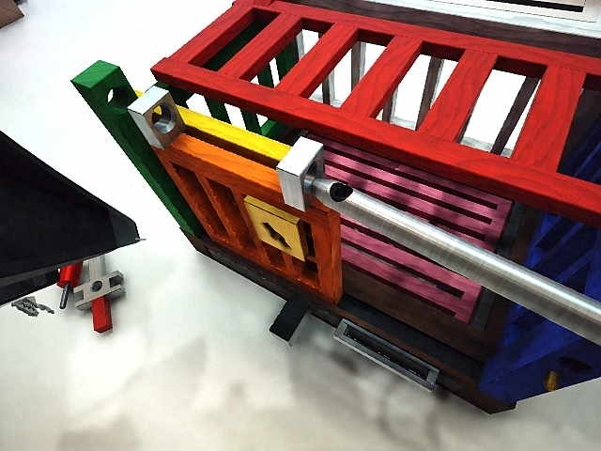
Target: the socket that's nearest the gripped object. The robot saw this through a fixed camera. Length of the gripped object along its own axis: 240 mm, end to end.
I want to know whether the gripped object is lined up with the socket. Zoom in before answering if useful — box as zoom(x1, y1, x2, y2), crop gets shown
zoom(290, 130, 400, 240)
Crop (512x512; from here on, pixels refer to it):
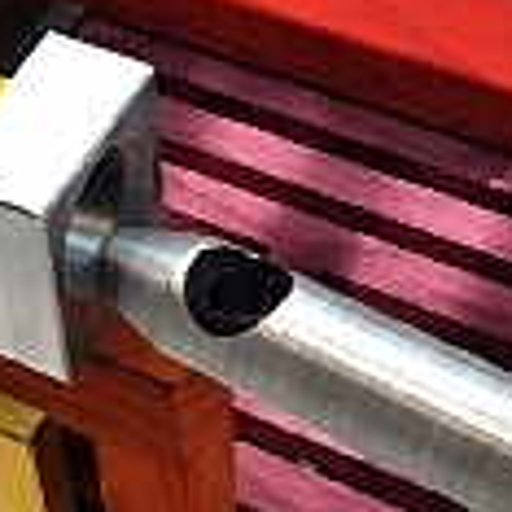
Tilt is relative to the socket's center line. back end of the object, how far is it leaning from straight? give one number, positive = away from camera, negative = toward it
-6°
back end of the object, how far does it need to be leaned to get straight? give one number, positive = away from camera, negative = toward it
+6°
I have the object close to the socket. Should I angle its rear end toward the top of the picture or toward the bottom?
Top
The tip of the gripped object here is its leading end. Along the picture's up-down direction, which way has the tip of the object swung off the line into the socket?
Upward
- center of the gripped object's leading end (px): (113, 258)
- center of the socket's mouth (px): (108, 215)
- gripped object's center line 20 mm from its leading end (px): (382, 389)
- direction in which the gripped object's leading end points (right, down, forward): [-0.78, -0.44, 0.45]
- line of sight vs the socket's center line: 67 degrees
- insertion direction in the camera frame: [-0.85, -0.38, 0.37]
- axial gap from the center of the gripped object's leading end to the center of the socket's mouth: 1 mm
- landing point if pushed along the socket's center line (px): (95, 251)
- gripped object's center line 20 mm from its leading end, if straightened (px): (399, 371)
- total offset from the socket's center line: 2 mm
